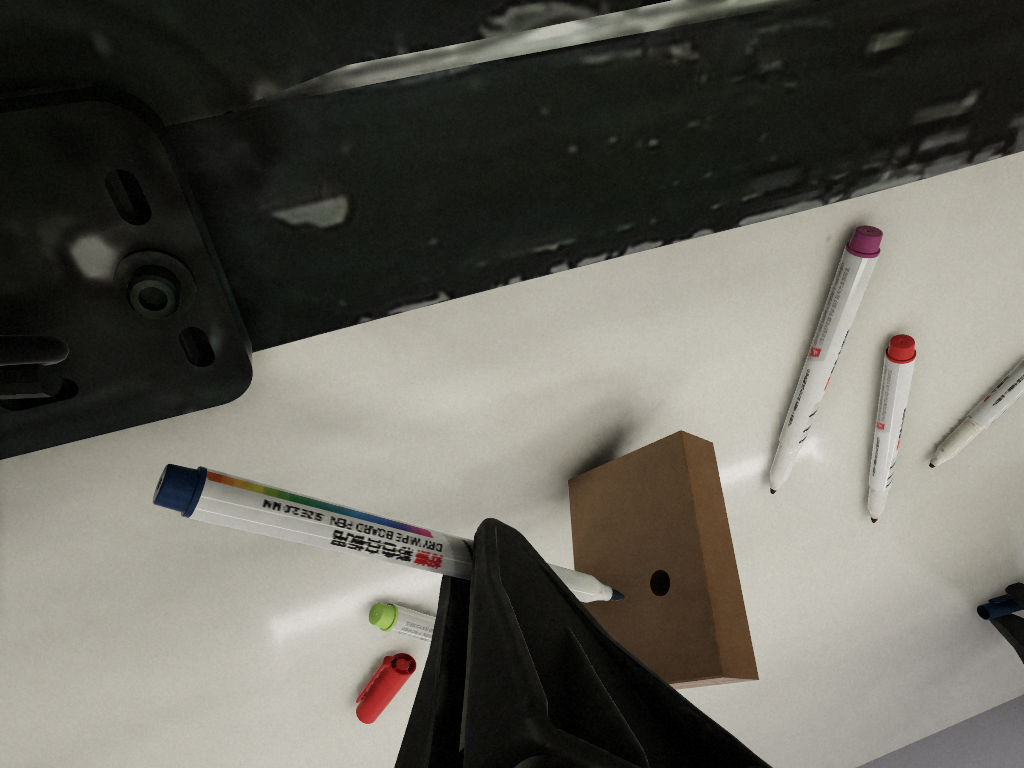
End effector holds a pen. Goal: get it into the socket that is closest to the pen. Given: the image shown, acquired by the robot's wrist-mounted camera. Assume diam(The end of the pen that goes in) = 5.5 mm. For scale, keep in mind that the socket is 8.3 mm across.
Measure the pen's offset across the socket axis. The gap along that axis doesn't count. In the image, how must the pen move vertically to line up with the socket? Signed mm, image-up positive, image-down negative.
+6 mm

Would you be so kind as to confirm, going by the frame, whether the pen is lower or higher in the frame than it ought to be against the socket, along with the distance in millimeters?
Lower, 6 mm

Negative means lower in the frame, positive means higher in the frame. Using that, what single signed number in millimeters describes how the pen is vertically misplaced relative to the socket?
-6 mm

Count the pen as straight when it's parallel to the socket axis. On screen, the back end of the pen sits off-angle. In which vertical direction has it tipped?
Up

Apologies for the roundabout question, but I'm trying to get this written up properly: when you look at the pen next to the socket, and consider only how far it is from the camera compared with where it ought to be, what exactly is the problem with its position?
It's too far from the camera

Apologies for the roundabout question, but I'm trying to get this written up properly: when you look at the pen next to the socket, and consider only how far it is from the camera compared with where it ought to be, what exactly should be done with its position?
Move it closer to the camera

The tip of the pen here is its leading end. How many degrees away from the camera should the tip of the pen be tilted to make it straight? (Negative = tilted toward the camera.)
3°
